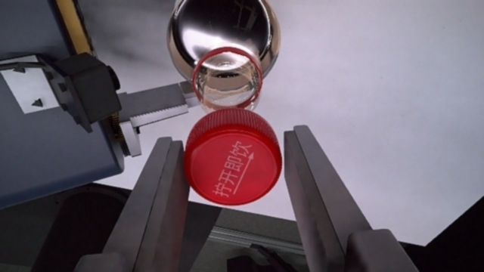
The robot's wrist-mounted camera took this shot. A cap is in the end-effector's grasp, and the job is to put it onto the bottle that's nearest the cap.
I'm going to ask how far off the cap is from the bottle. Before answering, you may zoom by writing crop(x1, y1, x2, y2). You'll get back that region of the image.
crop(150, 10, 340, 200)
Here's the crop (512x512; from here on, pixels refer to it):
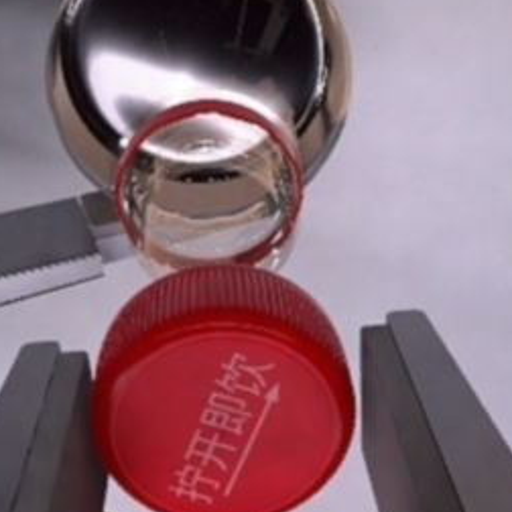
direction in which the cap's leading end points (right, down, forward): [-0.05, -0.48, 0.87]
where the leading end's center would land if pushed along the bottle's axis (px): (211,237)

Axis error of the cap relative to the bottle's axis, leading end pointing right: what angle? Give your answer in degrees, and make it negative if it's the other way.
0.9
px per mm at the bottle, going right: 6.6
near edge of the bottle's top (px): (206,157)
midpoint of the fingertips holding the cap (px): (229,400)

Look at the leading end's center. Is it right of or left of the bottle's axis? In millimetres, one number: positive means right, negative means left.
-0.2

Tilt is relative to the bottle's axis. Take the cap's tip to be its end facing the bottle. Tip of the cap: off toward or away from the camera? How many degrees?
Away, 8.4°
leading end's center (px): (222,373)
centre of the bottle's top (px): (212,234)
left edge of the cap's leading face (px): (99,382)
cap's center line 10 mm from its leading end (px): (224,419)
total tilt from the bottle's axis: 8.5 degrees
